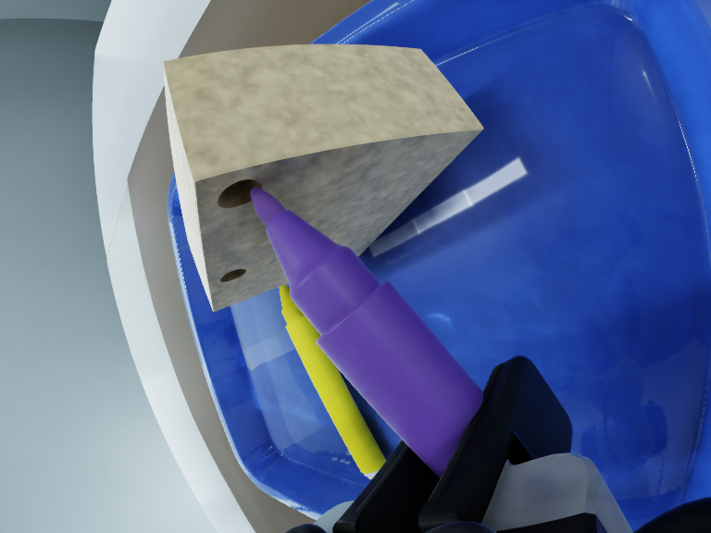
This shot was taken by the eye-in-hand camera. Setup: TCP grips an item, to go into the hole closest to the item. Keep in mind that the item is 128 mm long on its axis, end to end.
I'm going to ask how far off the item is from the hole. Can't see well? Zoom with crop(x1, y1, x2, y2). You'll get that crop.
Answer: crop(90, 90, 340, 340)
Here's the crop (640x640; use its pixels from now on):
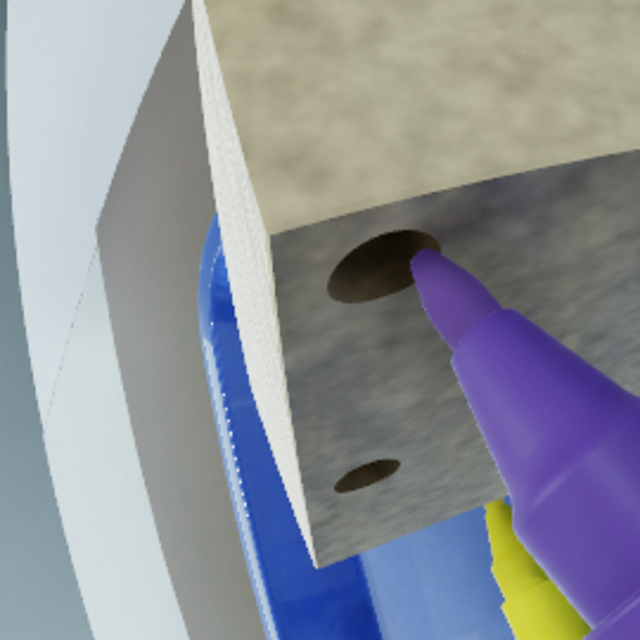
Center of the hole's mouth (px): [384, 268]
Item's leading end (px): [417, 252]
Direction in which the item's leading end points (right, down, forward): [-0.65, -0.76, 0.10]
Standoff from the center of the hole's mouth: 0.2 mm
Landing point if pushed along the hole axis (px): [416, 250]
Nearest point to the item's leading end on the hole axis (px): [385, 270]

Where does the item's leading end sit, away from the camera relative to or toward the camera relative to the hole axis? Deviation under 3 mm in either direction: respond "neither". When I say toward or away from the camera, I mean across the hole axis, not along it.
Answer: neither

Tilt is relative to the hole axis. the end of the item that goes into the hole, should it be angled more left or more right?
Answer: right

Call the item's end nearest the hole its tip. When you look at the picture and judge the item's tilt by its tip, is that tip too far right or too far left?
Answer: The tip is too far left.
